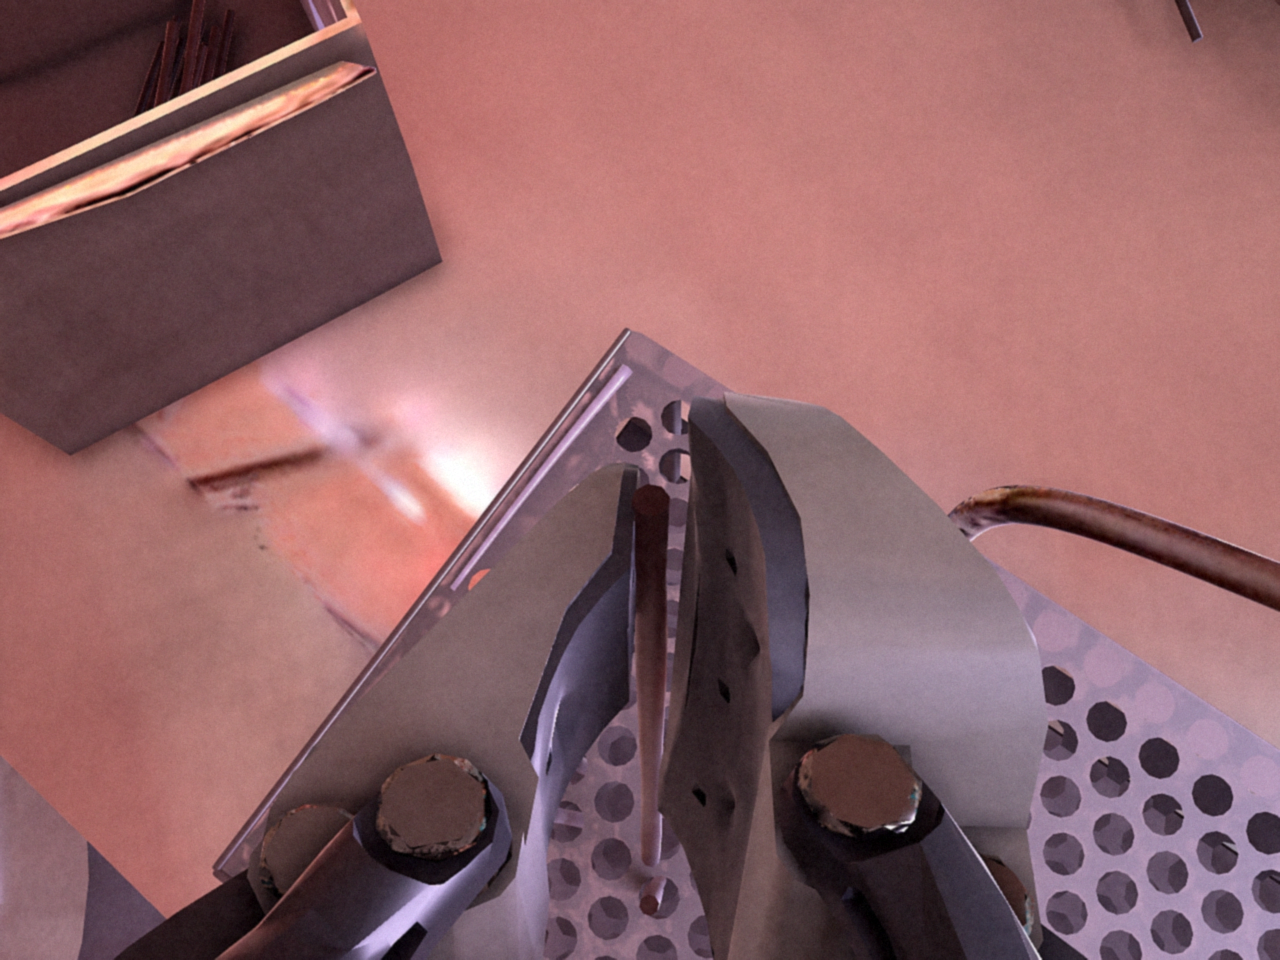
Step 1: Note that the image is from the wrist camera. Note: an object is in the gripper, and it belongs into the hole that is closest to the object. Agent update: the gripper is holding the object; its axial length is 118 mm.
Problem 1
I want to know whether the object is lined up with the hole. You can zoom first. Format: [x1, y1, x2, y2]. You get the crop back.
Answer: [580, 780, 750, 950]
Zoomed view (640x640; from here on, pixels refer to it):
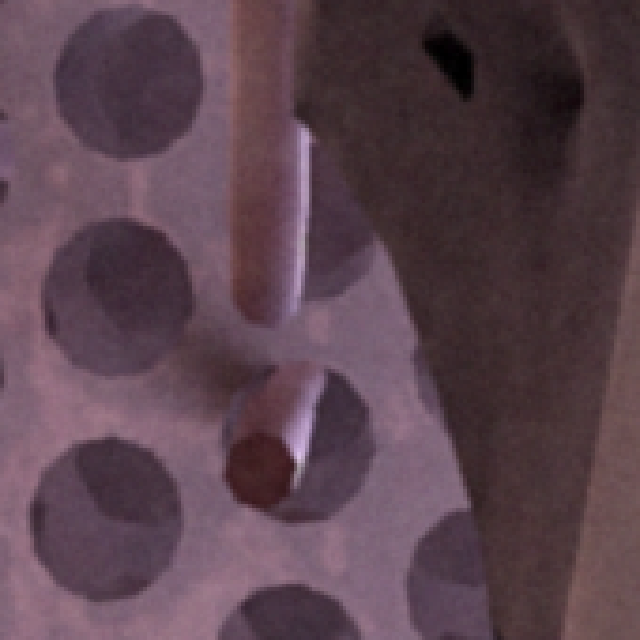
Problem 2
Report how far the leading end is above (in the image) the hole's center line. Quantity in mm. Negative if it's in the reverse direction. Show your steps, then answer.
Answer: Leading end at (266, 292), hole at (308, 223)
Gap along the axis ≈ 24.5 mm
Pushed straight in, it lands at (276, 271)
Its miss has a component of 47.8 px toward the bottom of the picture
Scale that way ≈ 19.88 px/mm
Offset = 47.8 / 19.88 = 2.4 mm
=> -2.4
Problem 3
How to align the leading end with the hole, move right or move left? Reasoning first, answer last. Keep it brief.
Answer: Leading end at (266, 292), hole at (308, 223)
Gap along the axis ≈ 24.5 mm
Pushed straight in, it lands at (276, 271)
Its miss has a component of 32.0 px left
Scale that way ≈ 18.99 px/mm
Offset = 32.0 / 18.99 = 1.7 mm
=> Right
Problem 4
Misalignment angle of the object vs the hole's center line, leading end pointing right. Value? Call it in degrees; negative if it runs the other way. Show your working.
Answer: Leading end at (266, 292)
30 mm back along its center line: (266, 86)
If it were straight, that would be at (251, 327)
The difference has a component of 14.8 px right
At about 24.29 px/mm, that's 14.8 / 24.29 = 0.6 mm
Its tail end leans asin(0.6 / 30) = 1° that way, so its leading end points left
=> -1
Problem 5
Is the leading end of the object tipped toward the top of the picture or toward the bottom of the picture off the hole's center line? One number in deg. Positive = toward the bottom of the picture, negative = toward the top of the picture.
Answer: 18
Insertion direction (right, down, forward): [0.03, 0.26, 0.96]
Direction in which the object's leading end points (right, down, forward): [0.01, 0.55, 0.83]
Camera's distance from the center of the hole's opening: 24.4 cm
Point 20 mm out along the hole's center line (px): (303, 236)
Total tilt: 18°
